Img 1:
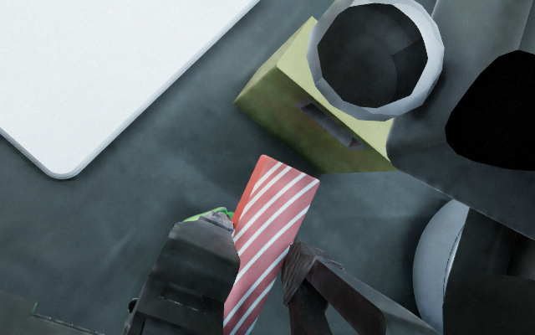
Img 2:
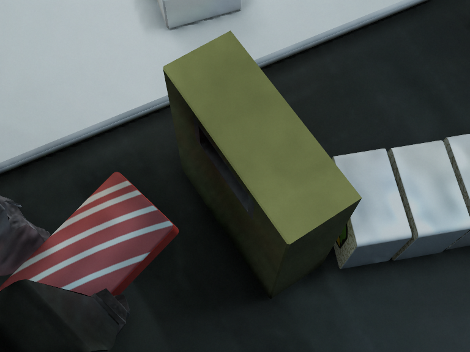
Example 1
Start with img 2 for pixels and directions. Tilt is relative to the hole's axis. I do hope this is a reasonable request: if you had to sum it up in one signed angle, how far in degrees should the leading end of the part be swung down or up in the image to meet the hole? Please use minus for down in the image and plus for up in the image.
-15°
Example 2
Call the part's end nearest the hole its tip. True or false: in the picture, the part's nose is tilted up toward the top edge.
True
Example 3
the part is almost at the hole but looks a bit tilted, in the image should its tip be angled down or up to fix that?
its tip should be angled down.
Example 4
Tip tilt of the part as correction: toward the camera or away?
As correction, the tip should be tilted 5° away from the camera.
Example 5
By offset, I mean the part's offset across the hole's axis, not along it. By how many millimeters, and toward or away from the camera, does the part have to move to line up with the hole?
2.6 mm toward the camera.
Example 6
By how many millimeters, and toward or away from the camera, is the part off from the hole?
2.6 mm away from the camera.
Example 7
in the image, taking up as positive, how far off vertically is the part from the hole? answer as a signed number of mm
+3.3 mm
